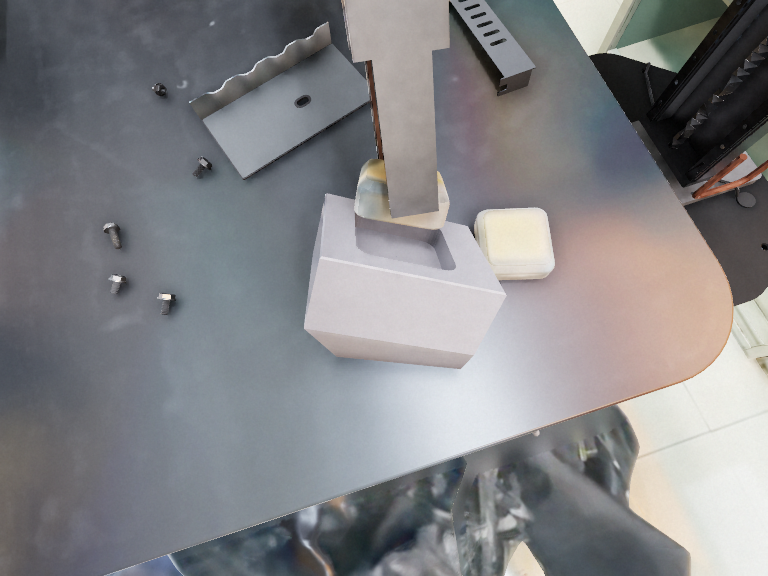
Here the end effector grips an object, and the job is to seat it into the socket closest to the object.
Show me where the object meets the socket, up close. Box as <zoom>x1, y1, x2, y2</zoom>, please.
<zoom>280, 120, 490, 330</zoom>
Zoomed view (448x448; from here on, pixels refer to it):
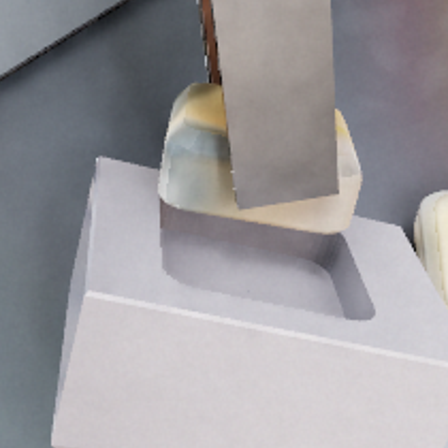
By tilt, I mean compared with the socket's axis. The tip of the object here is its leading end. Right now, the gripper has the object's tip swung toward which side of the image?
Right
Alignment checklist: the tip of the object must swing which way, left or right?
left
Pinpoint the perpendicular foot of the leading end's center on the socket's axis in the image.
[267, 234]
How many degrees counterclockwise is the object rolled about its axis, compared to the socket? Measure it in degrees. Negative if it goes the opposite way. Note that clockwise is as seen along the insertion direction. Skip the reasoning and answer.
-6
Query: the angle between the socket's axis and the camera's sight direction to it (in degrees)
66°
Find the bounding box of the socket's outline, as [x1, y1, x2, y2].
[157, 184, 383, 326]
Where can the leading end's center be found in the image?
[252, 186]
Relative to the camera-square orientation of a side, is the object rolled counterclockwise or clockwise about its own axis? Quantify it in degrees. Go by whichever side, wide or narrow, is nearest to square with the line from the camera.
counterclockwise, 5°
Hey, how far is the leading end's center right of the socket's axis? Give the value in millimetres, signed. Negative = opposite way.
-5
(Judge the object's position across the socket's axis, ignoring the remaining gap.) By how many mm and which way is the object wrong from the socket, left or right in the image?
5 mm left
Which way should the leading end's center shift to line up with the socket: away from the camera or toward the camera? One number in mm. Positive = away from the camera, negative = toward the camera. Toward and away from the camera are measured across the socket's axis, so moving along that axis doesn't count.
-19
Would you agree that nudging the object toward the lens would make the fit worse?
No
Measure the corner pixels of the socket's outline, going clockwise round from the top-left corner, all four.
[157, 184], [339, 226], [383, 326], [162, 281]
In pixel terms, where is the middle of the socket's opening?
[262, 250]
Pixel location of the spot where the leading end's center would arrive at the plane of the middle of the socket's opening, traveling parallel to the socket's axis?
[248, 200]
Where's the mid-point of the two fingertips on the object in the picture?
[268, 145]
